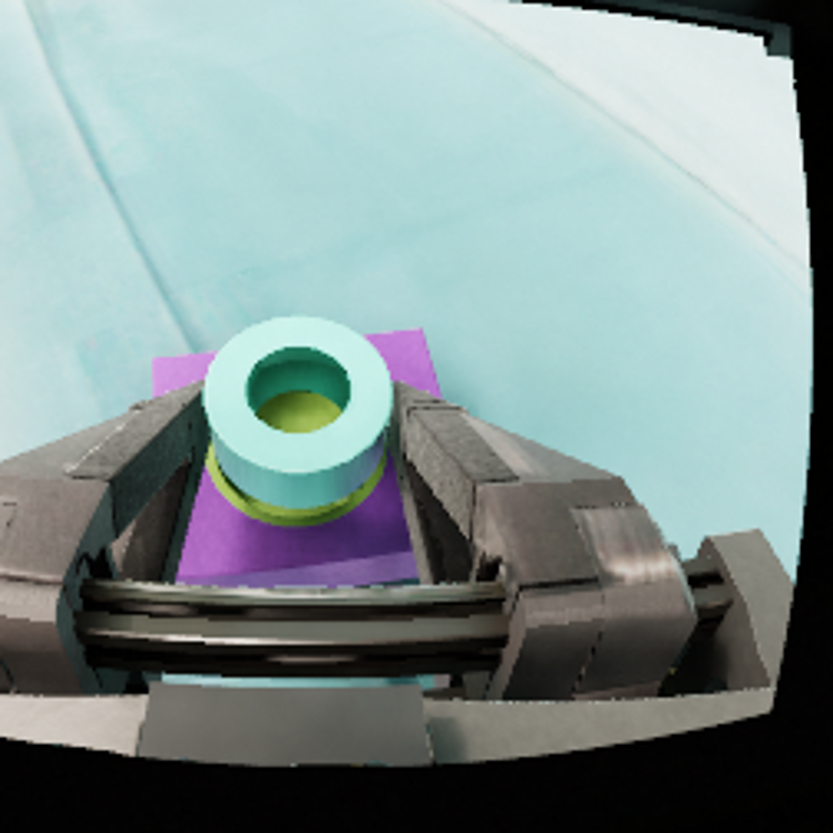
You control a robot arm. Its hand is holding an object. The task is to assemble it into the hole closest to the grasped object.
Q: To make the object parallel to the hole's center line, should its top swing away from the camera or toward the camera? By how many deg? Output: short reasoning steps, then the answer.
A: If it were straight, the object would be seen about 28° from end-on
It's seen about 30° from end-on
Its top leans 30 - 28 = 2° away from the camera, so its bottom points toward the camera
Answer: Toward, 2°
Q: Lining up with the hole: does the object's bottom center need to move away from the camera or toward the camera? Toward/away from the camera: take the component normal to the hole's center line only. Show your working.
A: Bottom at [298, 430], hole at [295, 440]
Gap along the axis ≈ 15.3 mm
Pushed straight in, it lands at [300, 457]
Its miss has a component of 16.9 px toward the camera
Scale that way ≈ 3.32 px/mm
Offset = 16.9 / 3.32 = 5.1 mm
Answer: Away
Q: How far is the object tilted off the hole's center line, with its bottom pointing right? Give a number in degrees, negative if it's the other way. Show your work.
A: Bottom at [298, 430]
10 mm back along its center line: [298, 409]
If it were straight, that would be at [298, 410]
The difference has a component of 0.5 px right
At about 4.24 px/mm, that's 0.5 / 4.24 = 0.1 mm
Its top leans asin(0.1 / 10) = 1° that way, so its bottom points left
Answer: -1
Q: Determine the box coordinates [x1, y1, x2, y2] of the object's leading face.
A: [212, 360, 385, 509]
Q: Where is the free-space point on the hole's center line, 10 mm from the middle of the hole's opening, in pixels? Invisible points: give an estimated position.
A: [295, 423]
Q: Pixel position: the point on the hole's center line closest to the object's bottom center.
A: [294, 413]
